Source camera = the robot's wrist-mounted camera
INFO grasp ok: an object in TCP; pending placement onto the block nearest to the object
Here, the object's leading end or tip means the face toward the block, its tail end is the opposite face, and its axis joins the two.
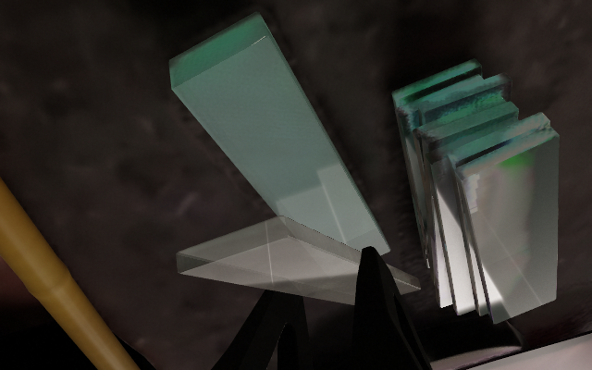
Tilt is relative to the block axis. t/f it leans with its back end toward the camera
false
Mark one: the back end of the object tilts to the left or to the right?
left
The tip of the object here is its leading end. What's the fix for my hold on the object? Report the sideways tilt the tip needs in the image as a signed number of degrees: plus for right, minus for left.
-7°
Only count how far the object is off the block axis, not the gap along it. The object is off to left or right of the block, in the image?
Left
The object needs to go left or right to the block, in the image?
Right
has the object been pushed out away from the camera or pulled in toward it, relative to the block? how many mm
pushed out away from the camera, 3.6 mm
